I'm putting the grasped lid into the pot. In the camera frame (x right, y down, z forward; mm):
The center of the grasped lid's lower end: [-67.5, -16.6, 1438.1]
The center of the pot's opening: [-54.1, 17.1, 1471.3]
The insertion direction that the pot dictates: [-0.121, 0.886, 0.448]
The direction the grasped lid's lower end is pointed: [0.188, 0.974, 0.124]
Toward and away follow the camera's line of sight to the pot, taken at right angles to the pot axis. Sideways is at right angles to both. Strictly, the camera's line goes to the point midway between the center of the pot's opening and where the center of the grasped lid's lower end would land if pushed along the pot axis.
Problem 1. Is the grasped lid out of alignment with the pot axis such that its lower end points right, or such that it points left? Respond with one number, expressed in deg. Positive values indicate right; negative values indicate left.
+18

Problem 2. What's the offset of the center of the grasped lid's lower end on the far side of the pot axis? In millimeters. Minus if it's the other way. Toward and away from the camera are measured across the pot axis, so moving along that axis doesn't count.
-14.7

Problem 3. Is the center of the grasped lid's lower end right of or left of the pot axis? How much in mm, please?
Left, 18.6 mm

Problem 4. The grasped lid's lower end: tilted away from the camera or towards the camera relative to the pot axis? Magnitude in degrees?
Towards, 20 degrees
